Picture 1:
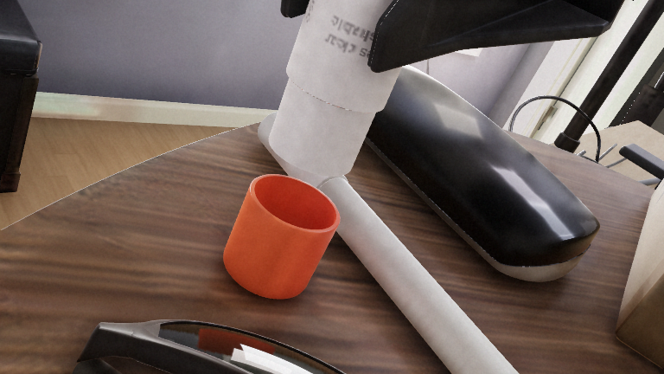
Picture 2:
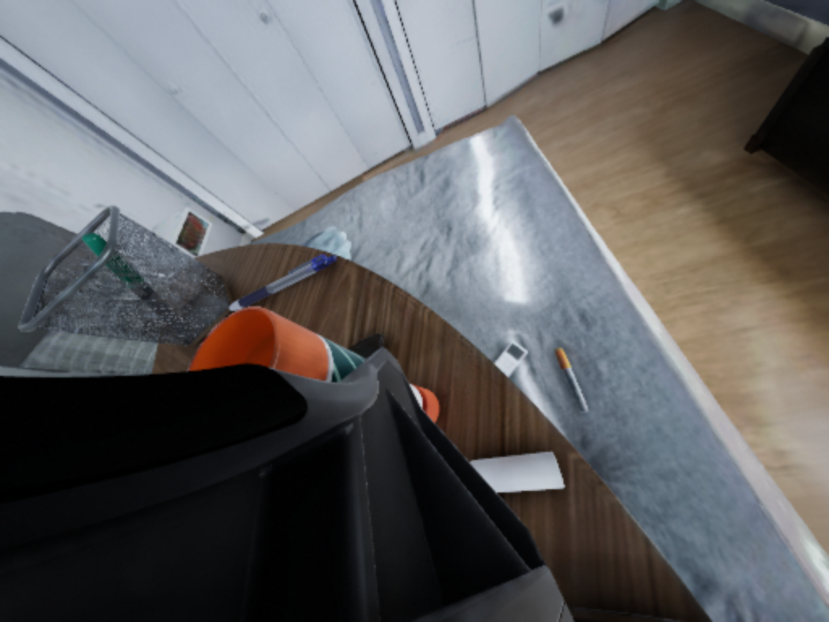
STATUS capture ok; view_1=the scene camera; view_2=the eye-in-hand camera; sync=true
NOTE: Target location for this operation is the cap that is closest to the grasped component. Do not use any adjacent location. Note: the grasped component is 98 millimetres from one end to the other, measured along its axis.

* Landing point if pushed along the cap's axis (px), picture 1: (291, 195)
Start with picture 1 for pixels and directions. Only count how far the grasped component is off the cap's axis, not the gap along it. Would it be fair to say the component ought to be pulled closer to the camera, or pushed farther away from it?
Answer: pulled
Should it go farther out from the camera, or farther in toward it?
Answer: Farther in toward the camera, 2 mm.
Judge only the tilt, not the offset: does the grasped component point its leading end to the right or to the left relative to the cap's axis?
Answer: Right
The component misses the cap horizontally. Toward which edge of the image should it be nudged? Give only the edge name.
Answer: right
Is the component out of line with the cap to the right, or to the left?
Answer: left
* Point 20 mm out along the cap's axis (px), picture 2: (392, 405)
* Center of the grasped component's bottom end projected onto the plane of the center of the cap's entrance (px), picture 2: (411, 406)
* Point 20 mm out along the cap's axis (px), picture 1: (324, 140)
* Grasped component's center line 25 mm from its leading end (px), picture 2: (381, 399)
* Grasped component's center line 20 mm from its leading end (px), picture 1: (337, 84)
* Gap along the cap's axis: 15 mm
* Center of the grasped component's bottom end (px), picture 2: (401, 405)
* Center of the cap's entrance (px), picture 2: (407, 407)
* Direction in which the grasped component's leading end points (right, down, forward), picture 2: [0.34, 0.41, 0.84]
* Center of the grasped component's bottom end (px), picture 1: (310, 151)
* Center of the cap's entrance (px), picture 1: (296, 201)
